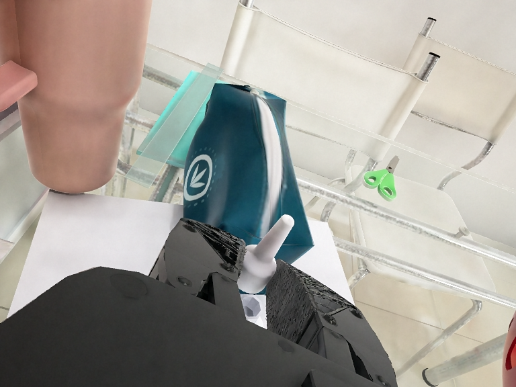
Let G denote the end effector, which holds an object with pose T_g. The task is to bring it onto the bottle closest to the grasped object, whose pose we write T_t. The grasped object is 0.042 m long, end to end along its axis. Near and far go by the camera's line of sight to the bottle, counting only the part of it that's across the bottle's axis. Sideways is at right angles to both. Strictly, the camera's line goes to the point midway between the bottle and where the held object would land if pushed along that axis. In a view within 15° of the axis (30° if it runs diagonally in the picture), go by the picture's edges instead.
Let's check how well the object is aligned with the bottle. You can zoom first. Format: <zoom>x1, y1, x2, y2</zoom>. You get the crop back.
<zoom>180, 200, 340, 360</zoom>
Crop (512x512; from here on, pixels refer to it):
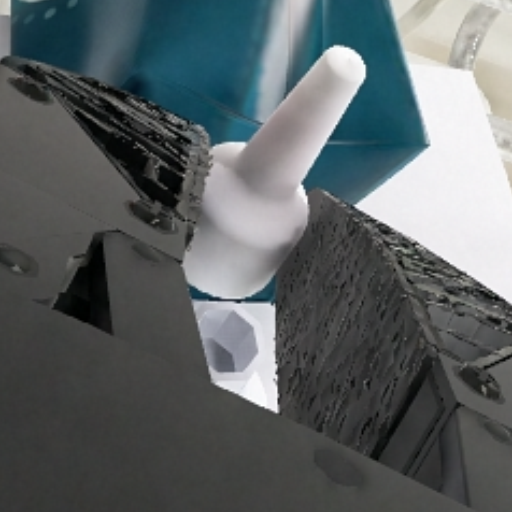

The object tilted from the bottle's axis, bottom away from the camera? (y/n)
no

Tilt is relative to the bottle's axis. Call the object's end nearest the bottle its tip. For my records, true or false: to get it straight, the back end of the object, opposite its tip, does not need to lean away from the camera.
True

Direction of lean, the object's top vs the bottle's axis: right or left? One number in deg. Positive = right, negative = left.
2.1

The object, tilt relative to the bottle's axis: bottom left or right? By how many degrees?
left, 2.1°

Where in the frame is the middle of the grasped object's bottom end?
(213, 246)

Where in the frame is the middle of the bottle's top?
(225, 340)

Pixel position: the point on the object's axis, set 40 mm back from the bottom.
(340, 70)

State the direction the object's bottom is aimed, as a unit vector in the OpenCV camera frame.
[-0.44, 0.71, 0.54]

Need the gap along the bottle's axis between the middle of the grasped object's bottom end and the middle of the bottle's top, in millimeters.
23.6 mm

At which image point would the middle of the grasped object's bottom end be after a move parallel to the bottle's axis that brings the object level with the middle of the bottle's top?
(169, 316)
